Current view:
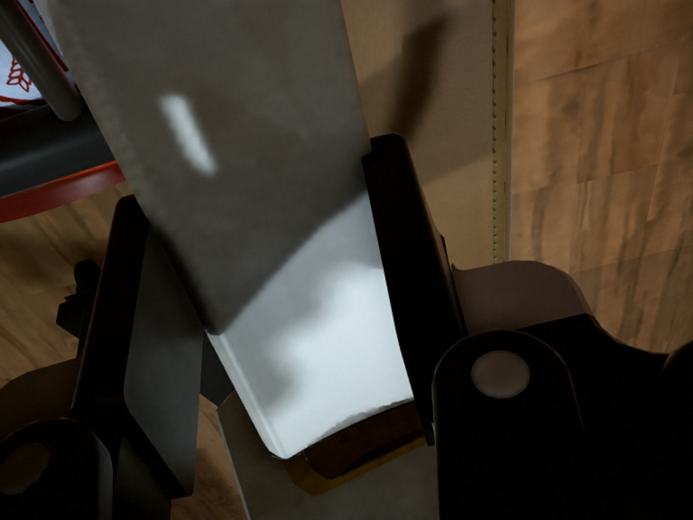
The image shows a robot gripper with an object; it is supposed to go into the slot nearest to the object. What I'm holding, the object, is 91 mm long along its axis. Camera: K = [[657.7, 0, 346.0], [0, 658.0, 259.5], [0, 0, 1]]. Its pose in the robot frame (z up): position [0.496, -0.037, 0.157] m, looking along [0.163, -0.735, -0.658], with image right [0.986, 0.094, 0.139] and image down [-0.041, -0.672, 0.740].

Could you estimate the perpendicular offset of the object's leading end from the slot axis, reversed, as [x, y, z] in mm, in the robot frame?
[7.2, 2.0, -1.0]

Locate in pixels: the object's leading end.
(345, 416)

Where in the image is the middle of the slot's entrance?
(387, 417)

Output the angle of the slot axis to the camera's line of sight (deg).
27°

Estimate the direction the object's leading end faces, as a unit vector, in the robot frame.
[0.28, -0.95, 0.14]

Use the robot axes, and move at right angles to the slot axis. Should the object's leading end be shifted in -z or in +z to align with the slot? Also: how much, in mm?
-z, 1.0 mm

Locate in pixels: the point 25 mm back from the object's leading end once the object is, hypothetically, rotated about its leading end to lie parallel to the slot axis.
(318, 344)

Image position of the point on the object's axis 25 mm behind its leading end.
(314, 328)

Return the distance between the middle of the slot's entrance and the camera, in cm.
13.3 cm

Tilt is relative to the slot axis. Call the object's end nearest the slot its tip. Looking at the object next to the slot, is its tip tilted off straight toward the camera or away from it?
Its tip is tilted off toward the camera.

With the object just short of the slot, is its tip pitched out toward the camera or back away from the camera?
Out toward the camera

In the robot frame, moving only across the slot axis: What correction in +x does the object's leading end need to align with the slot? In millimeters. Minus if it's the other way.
+7.2

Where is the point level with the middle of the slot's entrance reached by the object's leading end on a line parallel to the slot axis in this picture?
(350, 429)

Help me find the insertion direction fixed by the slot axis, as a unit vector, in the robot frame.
[0.27, -0.96, 0.00]

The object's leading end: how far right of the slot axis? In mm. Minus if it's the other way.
-7.6

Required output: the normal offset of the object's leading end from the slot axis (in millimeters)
7.6 mm
